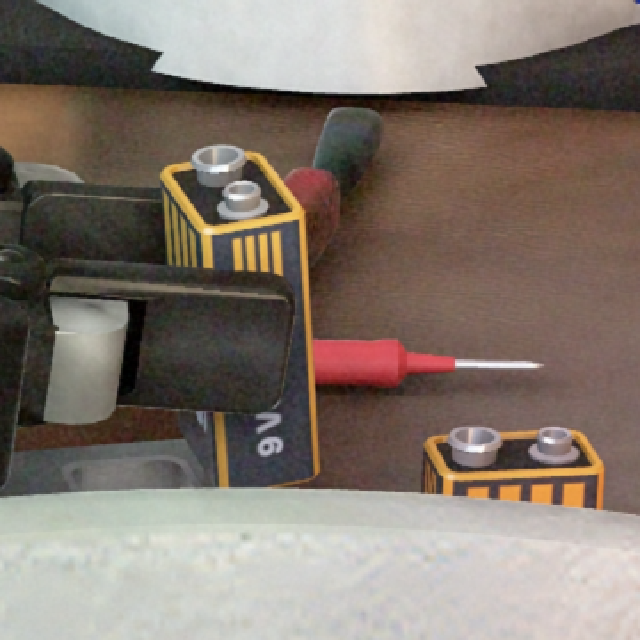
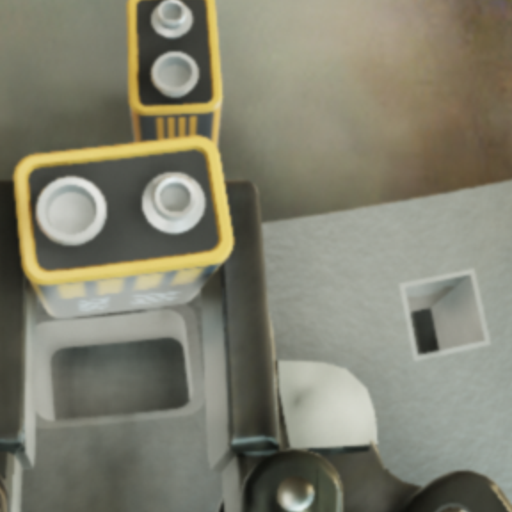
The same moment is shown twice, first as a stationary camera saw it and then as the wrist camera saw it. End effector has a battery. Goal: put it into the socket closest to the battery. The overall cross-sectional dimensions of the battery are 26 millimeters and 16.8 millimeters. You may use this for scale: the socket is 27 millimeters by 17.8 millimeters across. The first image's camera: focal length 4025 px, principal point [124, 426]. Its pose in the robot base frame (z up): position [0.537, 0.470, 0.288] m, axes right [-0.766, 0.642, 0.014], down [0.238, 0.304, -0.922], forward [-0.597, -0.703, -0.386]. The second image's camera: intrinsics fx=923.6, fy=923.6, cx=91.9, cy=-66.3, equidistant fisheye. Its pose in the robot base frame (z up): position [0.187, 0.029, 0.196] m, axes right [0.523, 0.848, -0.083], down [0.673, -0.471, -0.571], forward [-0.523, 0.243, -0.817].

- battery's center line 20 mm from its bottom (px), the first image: [241, 337]
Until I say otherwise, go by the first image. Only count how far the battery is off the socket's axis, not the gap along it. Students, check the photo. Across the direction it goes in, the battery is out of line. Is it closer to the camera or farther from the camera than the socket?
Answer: Farther
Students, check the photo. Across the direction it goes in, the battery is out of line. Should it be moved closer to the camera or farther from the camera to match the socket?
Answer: Closer
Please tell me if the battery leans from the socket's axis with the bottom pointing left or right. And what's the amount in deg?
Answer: 5 deg right
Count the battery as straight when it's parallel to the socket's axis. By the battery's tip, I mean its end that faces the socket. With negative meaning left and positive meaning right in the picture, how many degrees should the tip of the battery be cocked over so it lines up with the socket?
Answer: -5°
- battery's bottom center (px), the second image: [116, 263]
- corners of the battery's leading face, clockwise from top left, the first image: [174, 426], [276, 406], [325, 479], [220, 499]
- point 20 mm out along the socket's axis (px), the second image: [101, 347]
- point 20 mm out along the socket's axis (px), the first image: [143, 378]
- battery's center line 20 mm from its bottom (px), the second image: [119, 243]
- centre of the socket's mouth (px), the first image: [141, 496]
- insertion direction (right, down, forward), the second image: [0.08, 0.57, 0.82]
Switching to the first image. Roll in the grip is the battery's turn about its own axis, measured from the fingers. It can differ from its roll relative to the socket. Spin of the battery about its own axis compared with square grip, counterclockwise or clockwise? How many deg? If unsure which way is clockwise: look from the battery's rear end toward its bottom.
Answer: 7 deg counterclockwise
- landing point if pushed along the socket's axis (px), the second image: [119, 273]
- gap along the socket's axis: 7.5 mm
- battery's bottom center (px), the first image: [249, 452]
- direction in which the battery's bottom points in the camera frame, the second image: [0.01, 0.49, 0.87]
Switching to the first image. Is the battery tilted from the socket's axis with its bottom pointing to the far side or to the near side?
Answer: far side
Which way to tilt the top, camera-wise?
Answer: Away from the camera.
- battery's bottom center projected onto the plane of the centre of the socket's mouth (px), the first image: [247, 496]
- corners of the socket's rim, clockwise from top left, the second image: [28, 322], [183, 307], [195, 406], [35, 421]
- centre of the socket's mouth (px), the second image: [110, 365]
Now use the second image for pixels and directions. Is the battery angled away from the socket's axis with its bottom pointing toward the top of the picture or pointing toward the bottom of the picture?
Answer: up
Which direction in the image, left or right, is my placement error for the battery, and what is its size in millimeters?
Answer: Right, 1.7 mm
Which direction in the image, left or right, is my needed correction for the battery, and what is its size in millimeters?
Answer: Left, 1.7 mm
